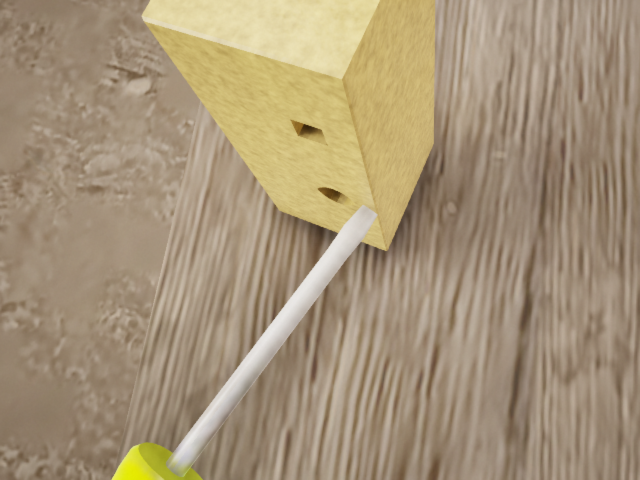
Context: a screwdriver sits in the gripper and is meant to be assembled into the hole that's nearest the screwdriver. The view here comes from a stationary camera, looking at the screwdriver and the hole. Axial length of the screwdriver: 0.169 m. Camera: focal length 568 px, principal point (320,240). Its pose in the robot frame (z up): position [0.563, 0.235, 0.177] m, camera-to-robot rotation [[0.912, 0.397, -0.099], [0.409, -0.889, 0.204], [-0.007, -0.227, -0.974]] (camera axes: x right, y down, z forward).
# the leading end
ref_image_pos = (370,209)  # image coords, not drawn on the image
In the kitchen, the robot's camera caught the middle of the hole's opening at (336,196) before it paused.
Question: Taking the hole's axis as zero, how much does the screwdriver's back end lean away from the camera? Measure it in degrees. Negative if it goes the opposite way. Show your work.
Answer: If it were straight, the screwdriver would be seen about 73° from end-on
It's seen about 75° from end-on
Its back end leans 75 - 73 = 2° farther from the camera, so its leading end points closer to the camera
=> 2

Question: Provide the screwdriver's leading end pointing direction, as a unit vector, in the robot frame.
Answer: [0.22, 0.98, 0.01]

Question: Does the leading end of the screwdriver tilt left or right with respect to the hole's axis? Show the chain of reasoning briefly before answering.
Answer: Leading end at (370,209)
50 mm back along its center line: (245,375)
If it were straight, that would be at (285,400)
The difference has a component of 46.6 px left
At about 4.31 px/mm, that's 46.6 / 4.31 = 10.8 mm
Its back end leans asin(10.8 / 50) = 12° that way, so its leading end points right
=> Right

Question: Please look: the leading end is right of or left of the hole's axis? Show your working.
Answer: Leading end at (370,209), hole at (336,196)
Gap along the axis ≈ 0.5 mm
Pushed straight in, it lands at (371,208)
Its miss has a component of 36.7 px right
Scale that way ≈ 3.97 px/mm
Offset = 36.7 / 3.97 = 9.2 mm
=> Right

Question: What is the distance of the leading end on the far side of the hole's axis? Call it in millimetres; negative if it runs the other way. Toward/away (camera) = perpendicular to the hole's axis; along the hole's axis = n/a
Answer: -3.4

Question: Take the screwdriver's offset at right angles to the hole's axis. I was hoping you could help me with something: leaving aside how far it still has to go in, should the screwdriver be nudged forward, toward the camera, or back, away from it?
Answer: back

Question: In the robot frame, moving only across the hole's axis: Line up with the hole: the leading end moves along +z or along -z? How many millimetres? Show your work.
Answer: Move right ≈ -9.2 mm, along [1.00, 0.00, -0.07]
Move farther from the camera ≈ 3.4 mm, along [-0.07, 0.00, -1.00]
z: -9.2 × -0.07 + 3.4 × -1.0 = -2.8 mm
=> -z, 2.8 mm

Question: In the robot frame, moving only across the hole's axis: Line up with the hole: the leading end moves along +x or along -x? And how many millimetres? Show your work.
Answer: Move right ≈ -9.2 mm, along [1.00, 0.00, -0.07]
Move farther from the camera ≈ 3.4 mm, along [-0.07, 0.00, -1.00]
x: -9.2 × 1.0 + 3.4 × -0.07 = -9.4 mm
=> -x, 9.4 mm

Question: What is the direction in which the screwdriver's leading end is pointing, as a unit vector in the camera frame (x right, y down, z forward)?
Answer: [0.60, -0.78, 0.17]

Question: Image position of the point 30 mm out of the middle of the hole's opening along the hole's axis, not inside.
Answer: (286,303)

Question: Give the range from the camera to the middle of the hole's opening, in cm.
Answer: 14.5 cm

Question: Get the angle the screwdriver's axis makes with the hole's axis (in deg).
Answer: 13 degrees
